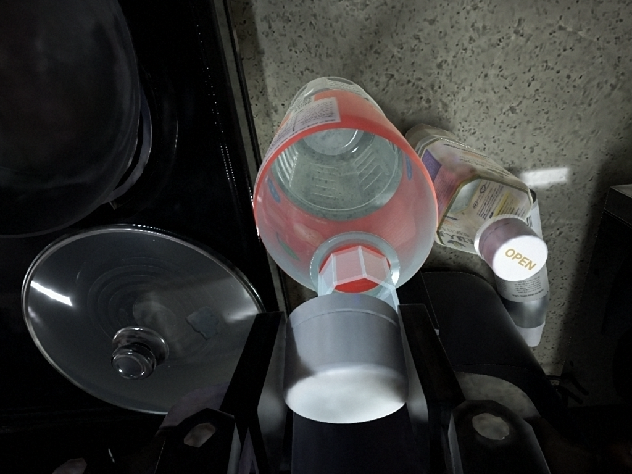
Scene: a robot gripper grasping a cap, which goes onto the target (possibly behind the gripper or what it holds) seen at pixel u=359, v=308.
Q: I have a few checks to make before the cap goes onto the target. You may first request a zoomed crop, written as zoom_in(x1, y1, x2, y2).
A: zoom_in(200, 210, 450, 460)
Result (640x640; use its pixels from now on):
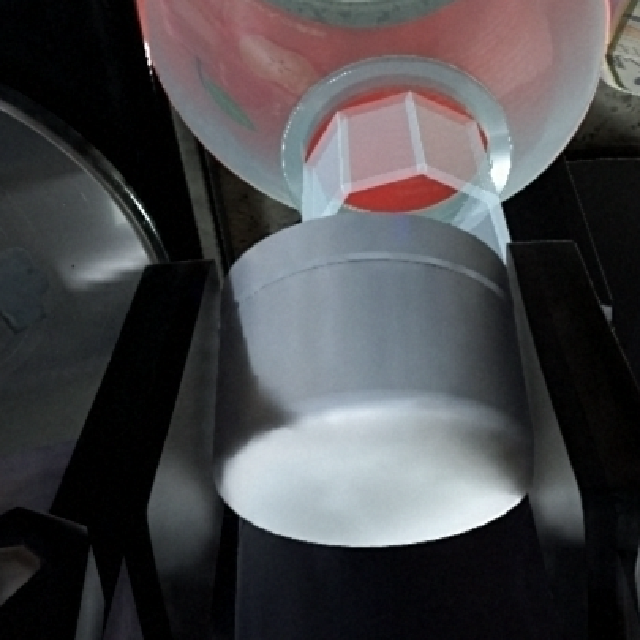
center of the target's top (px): x=409, y=253
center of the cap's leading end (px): x=365, y=299
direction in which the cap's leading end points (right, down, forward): [-0.01, -0.68, 0.74]
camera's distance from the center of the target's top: 11.8 cm
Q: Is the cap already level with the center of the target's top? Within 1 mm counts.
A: no
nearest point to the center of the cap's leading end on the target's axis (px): x=419, y=324
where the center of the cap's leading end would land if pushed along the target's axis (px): x=360, y=230
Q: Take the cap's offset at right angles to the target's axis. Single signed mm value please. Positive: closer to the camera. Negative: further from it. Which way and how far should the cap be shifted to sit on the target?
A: -4.1
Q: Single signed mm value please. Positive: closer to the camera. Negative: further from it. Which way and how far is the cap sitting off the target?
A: 4.1
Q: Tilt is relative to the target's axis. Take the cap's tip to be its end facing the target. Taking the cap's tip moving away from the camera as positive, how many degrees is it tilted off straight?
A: -15°
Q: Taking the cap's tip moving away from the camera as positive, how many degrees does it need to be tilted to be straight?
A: 15°
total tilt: 15 degrees
